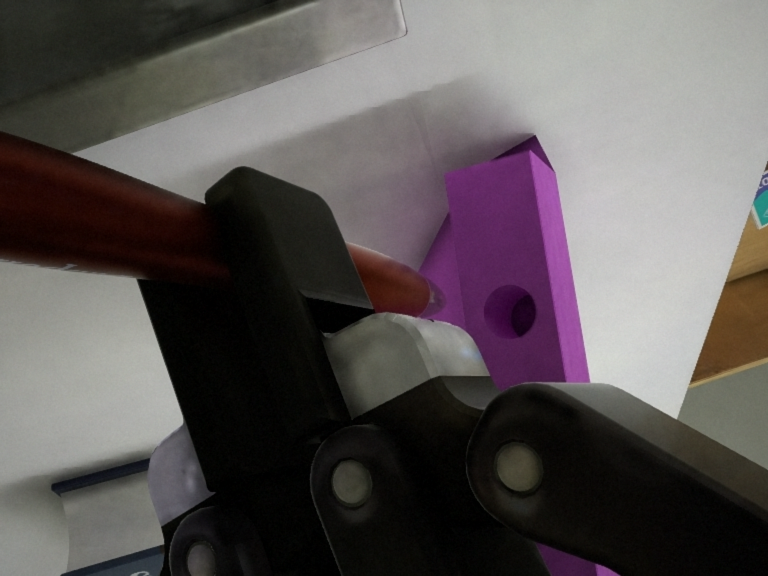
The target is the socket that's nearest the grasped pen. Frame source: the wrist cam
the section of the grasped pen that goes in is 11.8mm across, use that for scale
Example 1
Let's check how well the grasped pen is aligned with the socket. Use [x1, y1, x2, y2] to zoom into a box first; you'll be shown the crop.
[310, 140, 580, 410]
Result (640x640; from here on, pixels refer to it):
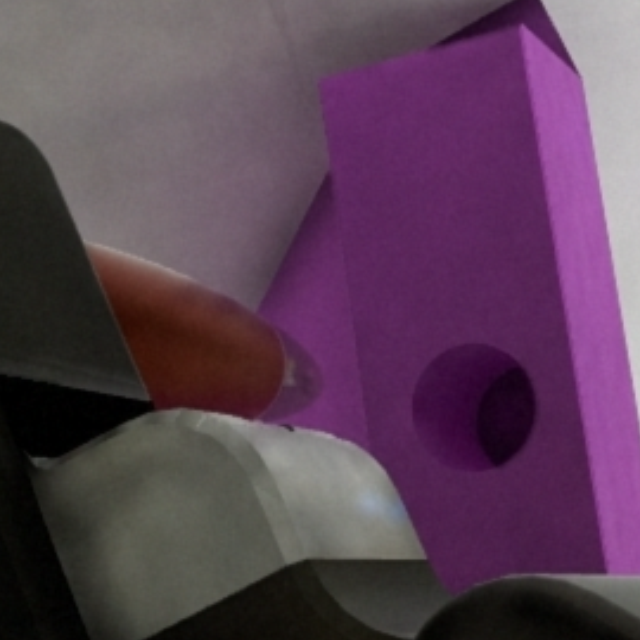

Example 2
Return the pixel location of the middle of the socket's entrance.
[472, 407]

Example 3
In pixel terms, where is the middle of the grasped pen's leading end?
[306, 384]

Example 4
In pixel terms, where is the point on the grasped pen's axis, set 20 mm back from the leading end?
[211, 360]

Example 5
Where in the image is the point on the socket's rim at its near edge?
[534, 421]

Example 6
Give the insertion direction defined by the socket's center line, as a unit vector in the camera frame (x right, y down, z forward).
[0.46, 0.10, 0.88]

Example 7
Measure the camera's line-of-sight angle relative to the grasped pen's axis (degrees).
25

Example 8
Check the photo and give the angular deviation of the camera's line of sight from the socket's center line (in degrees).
18

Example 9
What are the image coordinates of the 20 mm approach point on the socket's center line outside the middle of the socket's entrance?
[409, 392]

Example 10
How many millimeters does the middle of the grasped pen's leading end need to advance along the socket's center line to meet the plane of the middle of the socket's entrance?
32.1 mm

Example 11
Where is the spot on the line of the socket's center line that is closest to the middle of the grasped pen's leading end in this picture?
[364, 381]

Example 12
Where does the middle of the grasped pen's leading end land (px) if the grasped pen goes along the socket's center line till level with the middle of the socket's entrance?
[421, 410]

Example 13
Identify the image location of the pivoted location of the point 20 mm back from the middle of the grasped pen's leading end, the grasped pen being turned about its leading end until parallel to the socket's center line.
[213, 364]

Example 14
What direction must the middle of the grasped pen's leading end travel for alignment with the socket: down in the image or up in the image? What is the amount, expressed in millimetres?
1.6 mm up

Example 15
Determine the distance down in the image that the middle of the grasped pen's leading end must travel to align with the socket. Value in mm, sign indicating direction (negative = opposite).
-1.6

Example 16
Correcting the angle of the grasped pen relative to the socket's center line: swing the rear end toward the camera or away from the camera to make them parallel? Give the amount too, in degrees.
1° toward

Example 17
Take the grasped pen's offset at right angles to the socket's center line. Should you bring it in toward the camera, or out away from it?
In toward the camera

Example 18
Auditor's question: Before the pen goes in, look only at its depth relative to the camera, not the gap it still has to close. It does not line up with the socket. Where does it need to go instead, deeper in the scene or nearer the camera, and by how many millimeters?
Nearer the camera, 5.6 mm
